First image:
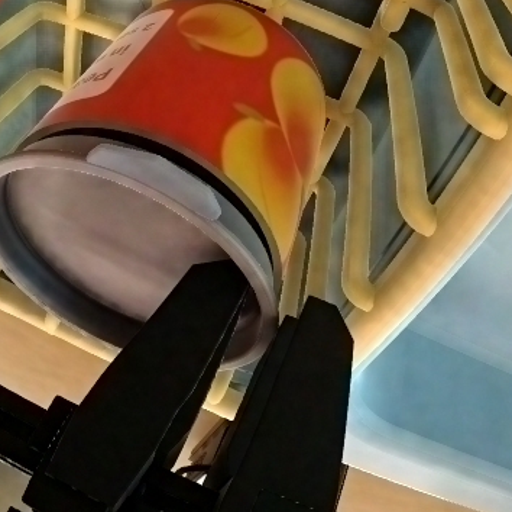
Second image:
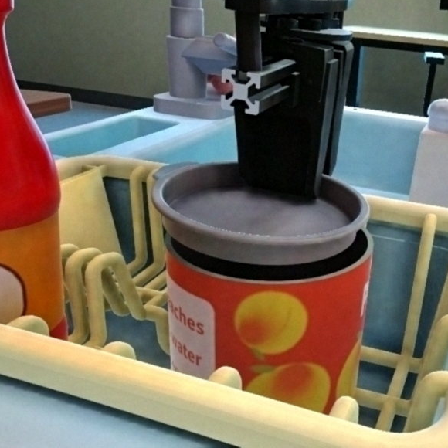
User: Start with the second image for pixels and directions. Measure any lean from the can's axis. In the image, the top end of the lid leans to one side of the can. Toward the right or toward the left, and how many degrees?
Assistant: Toward the right, 3°
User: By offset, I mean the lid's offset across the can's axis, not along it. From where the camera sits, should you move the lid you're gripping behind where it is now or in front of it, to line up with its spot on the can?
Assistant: In front
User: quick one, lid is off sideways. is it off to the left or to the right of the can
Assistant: to the left
